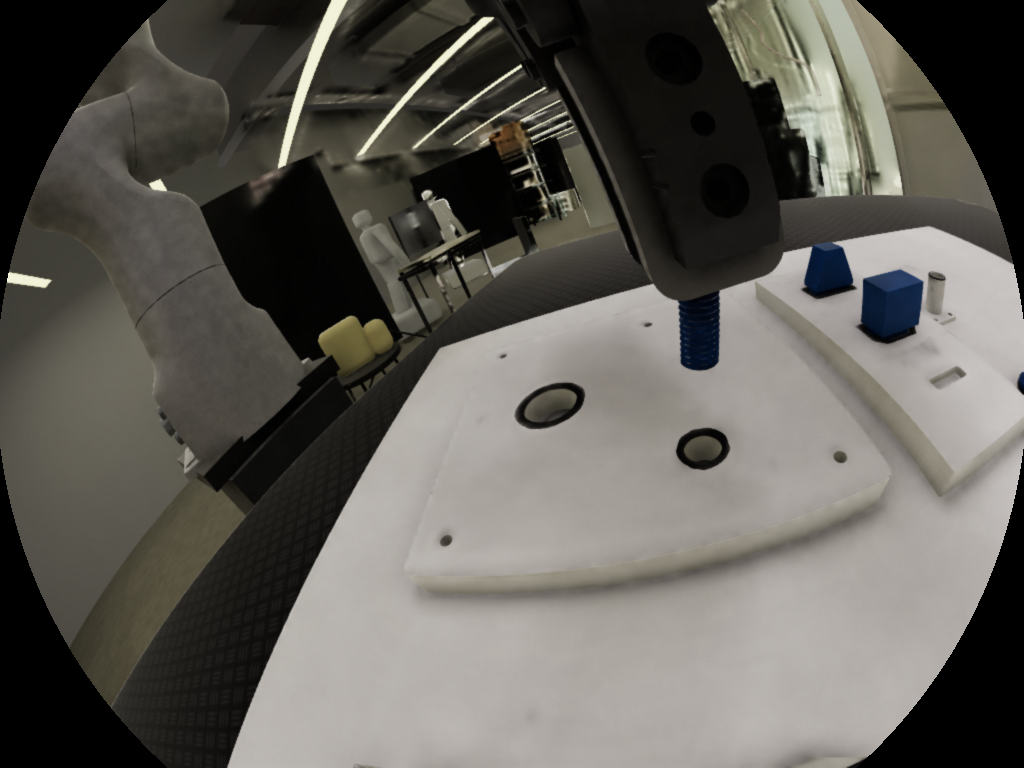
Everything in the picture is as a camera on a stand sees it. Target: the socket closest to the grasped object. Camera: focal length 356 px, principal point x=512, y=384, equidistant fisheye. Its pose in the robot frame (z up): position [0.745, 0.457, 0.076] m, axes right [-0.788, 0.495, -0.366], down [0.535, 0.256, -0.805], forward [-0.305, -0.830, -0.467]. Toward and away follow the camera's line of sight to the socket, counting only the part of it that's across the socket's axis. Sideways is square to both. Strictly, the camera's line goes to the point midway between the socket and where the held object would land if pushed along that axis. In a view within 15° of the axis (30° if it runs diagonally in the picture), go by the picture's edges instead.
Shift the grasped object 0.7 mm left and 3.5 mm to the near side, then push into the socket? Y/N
No. Swing the grasped object's back end 7° left, pivoting on its leading end. Then make that move, and push it straight in.
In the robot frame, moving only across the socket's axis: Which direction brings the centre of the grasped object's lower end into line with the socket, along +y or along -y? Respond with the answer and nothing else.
+y
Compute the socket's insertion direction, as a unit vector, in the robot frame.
[0.00, 0.00, -1.00]
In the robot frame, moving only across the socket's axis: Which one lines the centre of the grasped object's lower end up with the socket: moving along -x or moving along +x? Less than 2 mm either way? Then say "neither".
+x
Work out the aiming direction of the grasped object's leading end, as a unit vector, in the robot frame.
[0.08, -0.09, -0.99]
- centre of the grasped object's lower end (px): x=699, y=360
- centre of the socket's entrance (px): x=702, y=447
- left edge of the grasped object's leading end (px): x=680, y=360
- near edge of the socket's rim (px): x=703, y=462
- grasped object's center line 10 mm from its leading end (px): x=699, y=313
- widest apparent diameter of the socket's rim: 38 px
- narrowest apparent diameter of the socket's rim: 28 px
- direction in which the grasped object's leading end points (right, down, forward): [0.26, 0.82, 0.51]
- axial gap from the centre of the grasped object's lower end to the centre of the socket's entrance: 20.7 mm
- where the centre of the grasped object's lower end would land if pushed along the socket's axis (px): x=705, y=436
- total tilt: 7°
